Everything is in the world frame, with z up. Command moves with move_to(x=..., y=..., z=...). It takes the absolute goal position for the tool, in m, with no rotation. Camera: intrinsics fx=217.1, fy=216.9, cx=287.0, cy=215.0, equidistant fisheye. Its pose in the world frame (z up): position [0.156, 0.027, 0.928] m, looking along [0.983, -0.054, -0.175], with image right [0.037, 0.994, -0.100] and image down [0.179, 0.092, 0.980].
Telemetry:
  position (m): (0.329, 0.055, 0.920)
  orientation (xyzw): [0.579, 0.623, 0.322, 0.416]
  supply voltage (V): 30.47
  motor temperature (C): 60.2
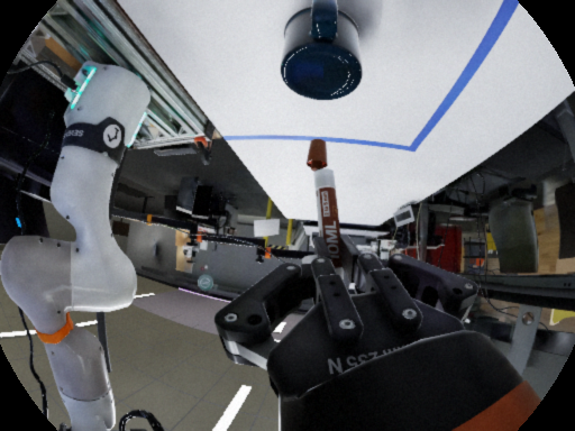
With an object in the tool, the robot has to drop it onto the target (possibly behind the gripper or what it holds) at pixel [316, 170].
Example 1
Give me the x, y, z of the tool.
(0.329, 0.055, 0.920)
